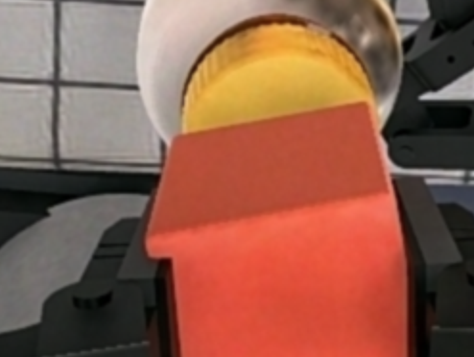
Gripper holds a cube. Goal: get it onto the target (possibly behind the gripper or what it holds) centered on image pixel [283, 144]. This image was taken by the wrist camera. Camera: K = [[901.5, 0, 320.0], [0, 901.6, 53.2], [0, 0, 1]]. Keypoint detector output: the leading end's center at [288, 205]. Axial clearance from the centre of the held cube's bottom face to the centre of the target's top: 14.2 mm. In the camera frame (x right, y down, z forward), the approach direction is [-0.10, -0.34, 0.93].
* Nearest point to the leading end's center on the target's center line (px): [288, 179]
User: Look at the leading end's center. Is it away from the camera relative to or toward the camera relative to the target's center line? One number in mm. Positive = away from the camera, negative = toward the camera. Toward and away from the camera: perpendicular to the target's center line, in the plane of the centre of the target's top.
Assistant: 5
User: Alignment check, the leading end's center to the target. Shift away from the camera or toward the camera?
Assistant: Toward
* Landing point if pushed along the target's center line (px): [283, 168]
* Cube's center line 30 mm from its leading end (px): [291, 303]
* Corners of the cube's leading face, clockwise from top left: [169, 133], [370, 97], [400, 271], [213, 305]
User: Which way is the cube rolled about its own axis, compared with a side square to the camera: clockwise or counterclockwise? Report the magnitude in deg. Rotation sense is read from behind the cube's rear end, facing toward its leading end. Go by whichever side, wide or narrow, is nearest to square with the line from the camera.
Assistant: Counterclockwise, 9.4°
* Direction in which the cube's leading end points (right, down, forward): [-0.05, -0.33, 0.94]
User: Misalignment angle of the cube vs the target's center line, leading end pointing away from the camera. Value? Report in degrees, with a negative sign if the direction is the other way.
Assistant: 1.3
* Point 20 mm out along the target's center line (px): [291, 195]
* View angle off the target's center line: 26.0°
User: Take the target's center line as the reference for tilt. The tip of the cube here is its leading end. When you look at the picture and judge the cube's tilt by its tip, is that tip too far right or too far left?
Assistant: The tip is too far right.
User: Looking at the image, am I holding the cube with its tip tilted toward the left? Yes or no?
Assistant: No
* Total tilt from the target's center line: 3.5°
